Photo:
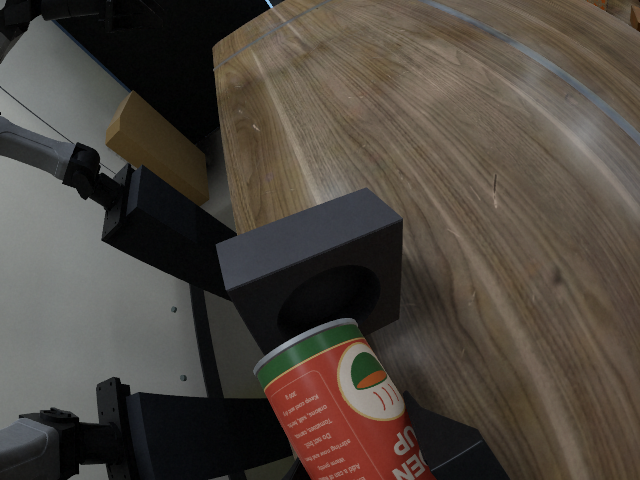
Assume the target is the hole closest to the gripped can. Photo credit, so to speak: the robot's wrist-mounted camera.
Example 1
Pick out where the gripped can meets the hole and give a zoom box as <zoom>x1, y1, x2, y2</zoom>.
<zoom>90, 130, 440, 480</zoom>
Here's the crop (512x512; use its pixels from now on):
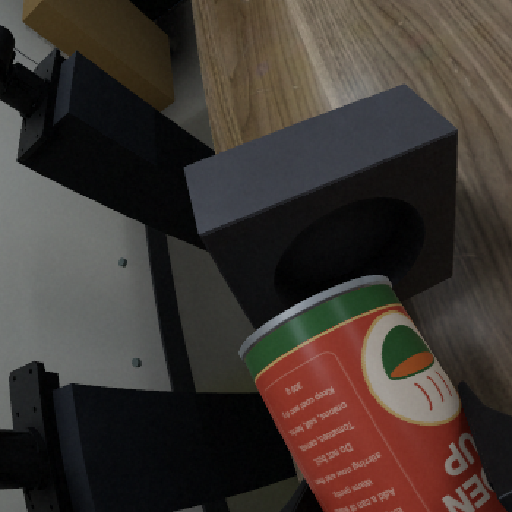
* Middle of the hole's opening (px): (353, 263)
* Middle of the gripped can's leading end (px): (315, 320)
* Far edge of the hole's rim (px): (369, 302)
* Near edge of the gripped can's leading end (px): (299, 301)
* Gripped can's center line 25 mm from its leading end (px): (345, 374)
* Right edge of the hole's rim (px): (424, 225)
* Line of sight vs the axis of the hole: 54 deg
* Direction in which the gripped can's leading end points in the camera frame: [-0.47, -0.73, 0.50]
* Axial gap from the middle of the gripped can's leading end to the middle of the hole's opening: 13 mm
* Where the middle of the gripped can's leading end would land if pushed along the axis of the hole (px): (304, 297)
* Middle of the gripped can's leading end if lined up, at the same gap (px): (366, 286)
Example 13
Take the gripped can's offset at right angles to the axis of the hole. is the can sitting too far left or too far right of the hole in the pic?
too far left
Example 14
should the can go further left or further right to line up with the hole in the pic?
further right
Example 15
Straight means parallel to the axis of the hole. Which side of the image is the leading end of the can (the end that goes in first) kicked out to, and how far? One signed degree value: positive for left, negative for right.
2°
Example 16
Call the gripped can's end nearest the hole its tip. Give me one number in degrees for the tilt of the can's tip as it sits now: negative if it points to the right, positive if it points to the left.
+2°
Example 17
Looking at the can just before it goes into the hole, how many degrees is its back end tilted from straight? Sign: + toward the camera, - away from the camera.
-18°
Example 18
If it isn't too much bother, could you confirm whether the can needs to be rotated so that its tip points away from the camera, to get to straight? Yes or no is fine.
Yes
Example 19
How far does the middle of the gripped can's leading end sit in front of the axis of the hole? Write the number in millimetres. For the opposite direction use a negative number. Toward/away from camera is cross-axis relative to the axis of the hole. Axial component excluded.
-6
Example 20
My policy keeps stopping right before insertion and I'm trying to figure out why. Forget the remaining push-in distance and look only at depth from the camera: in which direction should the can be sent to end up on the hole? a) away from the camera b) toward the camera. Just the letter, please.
b
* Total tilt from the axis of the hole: 18 deg
